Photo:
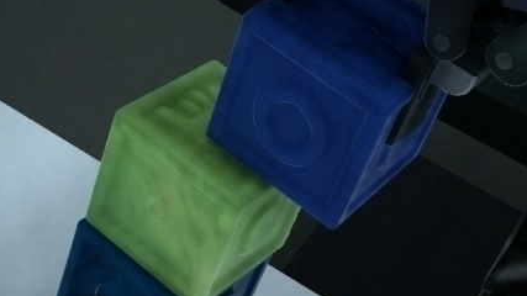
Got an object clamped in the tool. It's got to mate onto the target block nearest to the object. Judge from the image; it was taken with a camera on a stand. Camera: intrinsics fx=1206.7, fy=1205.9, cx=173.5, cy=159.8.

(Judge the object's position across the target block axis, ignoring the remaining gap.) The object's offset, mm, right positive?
29.4 mm

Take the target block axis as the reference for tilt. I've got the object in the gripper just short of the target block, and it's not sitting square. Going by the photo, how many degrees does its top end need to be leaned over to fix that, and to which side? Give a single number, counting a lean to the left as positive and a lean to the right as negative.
-2°

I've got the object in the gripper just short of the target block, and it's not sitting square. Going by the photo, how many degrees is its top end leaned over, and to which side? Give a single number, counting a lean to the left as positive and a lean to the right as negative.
2°

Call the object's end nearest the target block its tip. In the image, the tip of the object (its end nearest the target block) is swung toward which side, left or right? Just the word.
right

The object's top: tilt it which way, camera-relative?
Away from the camera.

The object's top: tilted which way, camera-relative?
Toward the camera.
